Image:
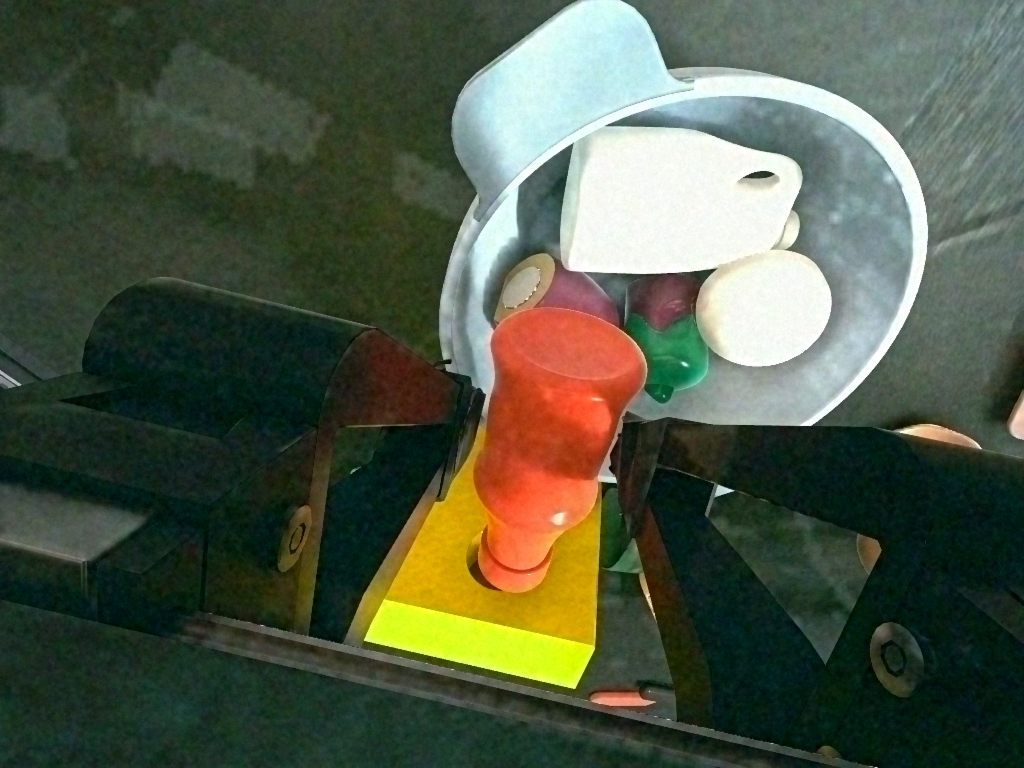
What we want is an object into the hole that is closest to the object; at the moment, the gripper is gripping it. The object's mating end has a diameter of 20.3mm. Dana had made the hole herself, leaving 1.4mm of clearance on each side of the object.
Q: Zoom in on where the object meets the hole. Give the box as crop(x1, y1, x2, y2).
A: crop(300, 318, 750, 768)
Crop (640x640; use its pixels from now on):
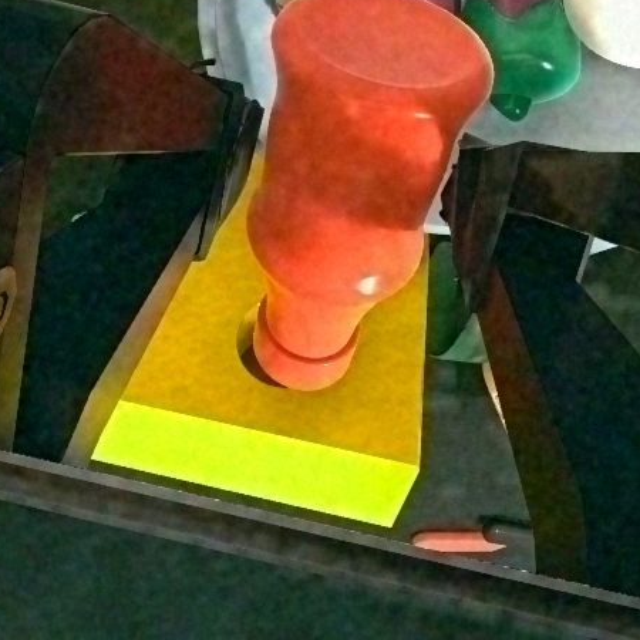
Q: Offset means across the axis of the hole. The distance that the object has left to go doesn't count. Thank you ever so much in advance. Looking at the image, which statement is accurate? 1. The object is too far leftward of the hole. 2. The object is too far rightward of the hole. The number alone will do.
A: 2
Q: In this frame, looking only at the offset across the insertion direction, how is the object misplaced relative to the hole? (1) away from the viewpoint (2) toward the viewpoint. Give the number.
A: 2
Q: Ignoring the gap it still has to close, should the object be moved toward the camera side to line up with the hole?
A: No
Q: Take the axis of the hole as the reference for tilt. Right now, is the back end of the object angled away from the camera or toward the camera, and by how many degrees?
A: Away from the camera, 6 degrees
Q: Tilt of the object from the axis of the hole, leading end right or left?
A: Left
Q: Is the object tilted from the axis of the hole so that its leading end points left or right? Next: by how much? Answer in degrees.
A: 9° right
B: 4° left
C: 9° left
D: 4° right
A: B
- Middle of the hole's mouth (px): [285, 340]
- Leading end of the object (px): [301, 346]
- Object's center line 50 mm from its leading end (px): [350, 165]
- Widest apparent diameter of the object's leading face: 100 px
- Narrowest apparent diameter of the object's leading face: 86 px
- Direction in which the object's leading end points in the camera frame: [-0.16, 0.80, 0.58]
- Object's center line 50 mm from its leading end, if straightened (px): [328, 183]
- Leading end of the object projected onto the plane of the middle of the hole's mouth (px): [294, 392]
